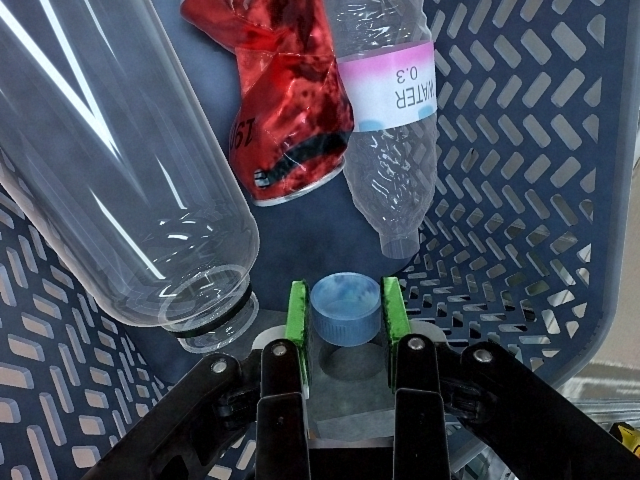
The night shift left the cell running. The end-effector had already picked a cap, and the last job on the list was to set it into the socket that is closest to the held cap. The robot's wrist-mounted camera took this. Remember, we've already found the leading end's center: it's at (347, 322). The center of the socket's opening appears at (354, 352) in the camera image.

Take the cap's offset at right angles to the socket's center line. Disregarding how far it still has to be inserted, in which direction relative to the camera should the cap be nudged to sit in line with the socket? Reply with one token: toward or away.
away
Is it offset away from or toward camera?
Toward
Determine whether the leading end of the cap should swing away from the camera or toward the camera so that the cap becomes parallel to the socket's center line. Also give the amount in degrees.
toward, 7.8 degrees
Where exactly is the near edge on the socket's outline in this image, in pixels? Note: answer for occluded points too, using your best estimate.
(361, 380)
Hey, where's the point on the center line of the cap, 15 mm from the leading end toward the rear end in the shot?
(346, 296)
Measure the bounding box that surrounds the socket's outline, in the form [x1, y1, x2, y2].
[318, 327, 392, 381]
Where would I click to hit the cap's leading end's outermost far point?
(343, 300)
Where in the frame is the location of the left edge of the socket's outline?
(318, 360)
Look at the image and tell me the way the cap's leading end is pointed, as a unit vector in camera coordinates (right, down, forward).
[0.07, 0.84, 0.54]
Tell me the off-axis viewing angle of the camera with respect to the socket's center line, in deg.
47.7 degrees
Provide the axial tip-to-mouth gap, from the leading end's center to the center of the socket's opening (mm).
20 mm
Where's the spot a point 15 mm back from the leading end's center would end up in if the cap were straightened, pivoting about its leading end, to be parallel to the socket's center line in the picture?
(341, 294)
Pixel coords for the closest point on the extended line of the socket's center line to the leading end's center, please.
(347, 319)
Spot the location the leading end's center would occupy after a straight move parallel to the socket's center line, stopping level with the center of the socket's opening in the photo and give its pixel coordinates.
(355, 356)
